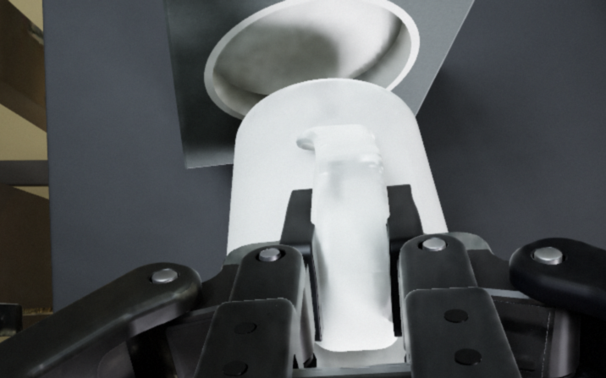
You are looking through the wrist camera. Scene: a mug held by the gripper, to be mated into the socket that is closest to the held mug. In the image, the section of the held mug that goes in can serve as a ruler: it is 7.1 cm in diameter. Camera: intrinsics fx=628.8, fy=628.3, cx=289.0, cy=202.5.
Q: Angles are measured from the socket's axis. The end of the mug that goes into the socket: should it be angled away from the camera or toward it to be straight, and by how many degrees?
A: Toward the camera, 11°

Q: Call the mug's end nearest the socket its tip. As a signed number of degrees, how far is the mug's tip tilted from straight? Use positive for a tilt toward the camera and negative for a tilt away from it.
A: -11°

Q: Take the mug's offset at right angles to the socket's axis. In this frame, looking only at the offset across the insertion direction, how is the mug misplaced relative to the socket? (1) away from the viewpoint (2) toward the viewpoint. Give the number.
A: 1

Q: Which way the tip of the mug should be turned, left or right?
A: It should be turned to the left.

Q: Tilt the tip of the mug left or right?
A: Left

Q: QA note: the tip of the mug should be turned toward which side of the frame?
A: Left
